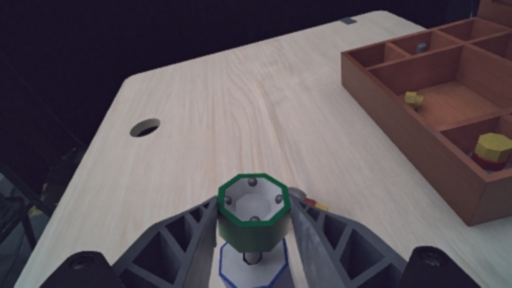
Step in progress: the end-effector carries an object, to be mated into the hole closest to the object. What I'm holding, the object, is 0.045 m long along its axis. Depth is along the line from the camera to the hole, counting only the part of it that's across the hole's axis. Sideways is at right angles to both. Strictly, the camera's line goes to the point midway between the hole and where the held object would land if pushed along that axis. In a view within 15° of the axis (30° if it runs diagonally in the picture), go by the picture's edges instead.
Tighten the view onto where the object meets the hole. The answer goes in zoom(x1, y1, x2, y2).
zoom(190, 188, 290, 288)
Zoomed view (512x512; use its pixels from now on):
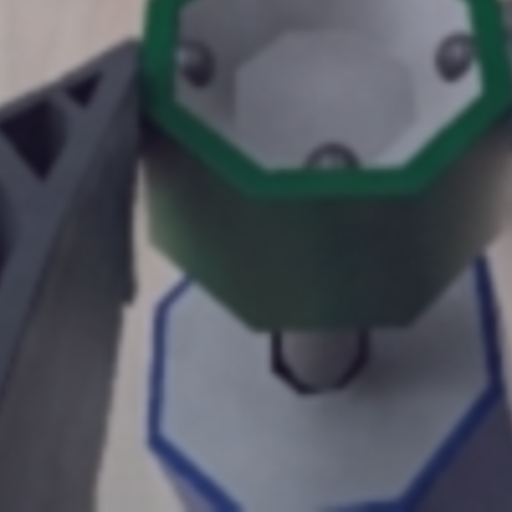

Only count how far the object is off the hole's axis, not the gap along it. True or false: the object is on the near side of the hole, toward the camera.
True

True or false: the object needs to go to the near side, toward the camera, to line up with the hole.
False

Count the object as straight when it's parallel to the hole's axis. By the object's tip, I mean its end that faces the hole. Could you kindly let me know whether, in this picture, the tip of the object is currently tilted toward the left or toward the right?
The tip is tilted toward the left.

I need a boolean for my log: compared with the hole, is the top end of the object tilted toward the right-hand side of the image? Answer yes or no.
yes
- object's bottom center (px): [319, 364]
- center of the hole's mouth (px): [321, 344]
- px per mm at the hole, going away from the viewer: 8.8
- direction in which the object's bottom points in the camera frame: [-0.02, 0.81, 0.58]
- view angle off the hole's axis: 32.4 degrees
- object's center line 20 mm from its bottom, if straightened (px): [272, 251]
